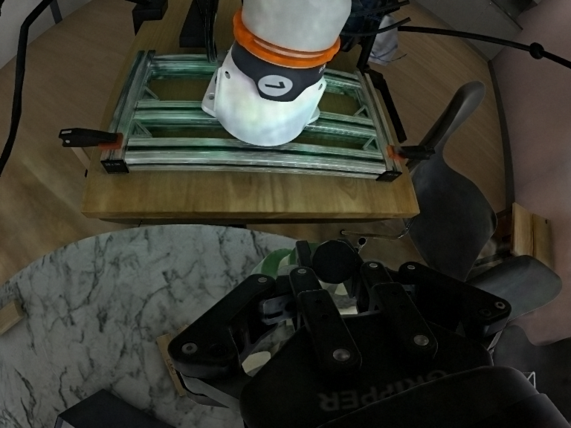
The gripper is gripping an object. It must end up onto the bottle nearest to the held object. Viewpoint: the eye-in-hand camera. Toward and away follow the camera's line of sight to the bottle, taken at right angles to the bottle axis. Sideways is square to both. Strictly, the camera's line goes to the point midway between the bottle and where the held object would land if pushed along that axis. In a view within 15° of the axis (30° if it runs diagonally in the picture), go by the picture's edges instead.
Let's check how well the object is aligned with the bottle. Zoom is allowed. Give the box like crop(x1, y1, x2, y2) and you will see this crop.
crop(260, 210, 370, 320)
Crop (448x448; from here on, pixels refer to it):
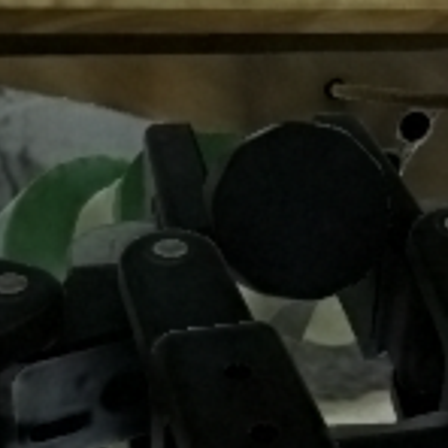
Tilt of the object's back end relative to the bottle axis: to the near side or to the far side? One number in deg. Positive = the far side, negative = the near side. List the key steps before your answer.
Leading end at (280,211)
10 mm back along its center line: (295,213)
If it were straight, that would be at (312,198)
The difference has a component of 20.2 px to the near side
At about 7.12 px/mm, that's 20.2 / 7.12 = 2.8 mm
Its back end leans asin(2.8 / 10) = 16° that way, so its leading end points to the far side
=> -16
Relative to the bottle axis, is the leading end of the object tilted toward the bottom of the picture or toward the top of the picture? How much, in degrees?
up, 4°
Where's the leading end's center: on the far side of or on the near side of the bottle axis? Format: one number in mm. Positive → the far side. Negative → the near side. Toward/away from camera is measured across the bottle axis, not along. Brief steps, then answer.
Leading end at (280,211), bottle at (226,190)
Gap along the axis ≈ 33.8 mm
Pushed straight on, it lands at (198,246)
Its miss has a component of 49.3 px to the near side
Scale that way ≈ 5.65 px/mm
Offset = 49.3 / 5.65 = 8.7 mm
=> -8.7
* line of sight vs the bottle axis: 23°
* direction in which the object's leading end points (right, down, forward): [-0.02, 0.16, 0.99]
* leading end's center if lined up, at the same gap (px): (311,144)
